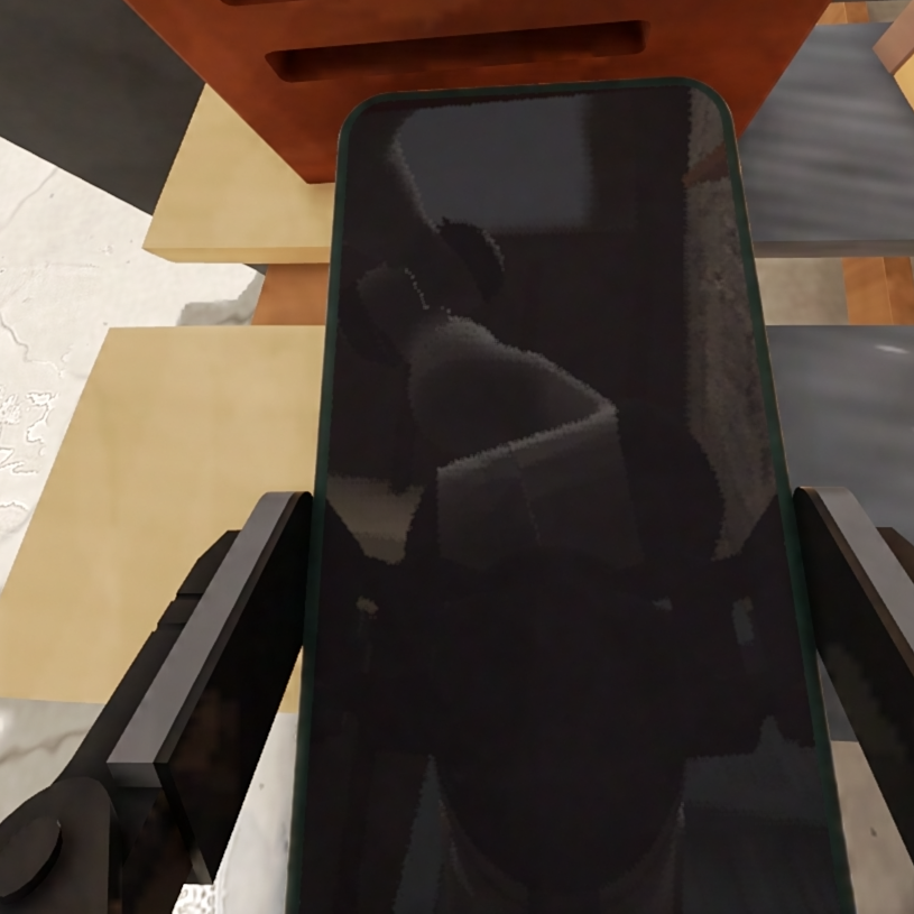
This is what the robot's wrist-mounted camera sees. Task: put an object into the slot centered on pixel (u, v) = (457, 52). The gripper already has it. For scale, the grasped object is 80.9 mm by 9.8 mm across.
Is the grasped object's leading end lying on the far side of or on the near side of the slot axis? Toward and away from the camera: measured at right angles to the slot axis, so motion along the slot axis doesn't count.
far side

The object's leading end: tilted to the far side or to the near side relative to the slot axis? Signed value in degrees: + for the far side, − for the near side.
-7

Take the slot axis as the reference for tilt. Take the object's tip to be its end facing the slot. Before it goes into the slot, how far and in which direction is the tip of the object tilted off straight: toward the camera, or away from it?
7° toward the camera

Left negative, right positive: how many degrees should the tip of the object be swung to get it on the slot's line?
-2°

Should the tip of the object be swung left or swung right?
It should be swung left.

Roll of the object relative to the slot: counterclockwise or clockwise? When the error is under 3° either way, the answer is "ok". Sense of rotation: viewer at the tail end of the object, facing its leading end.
ok
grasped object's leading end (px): (531, 91)
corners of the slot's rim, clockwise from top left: (259, 52), (653, 18), (644, 53), (283, 83)
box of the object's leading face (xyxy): [365, 71, 700, 108]
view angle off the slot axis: 52°
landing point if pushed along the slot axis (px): (528, 57)
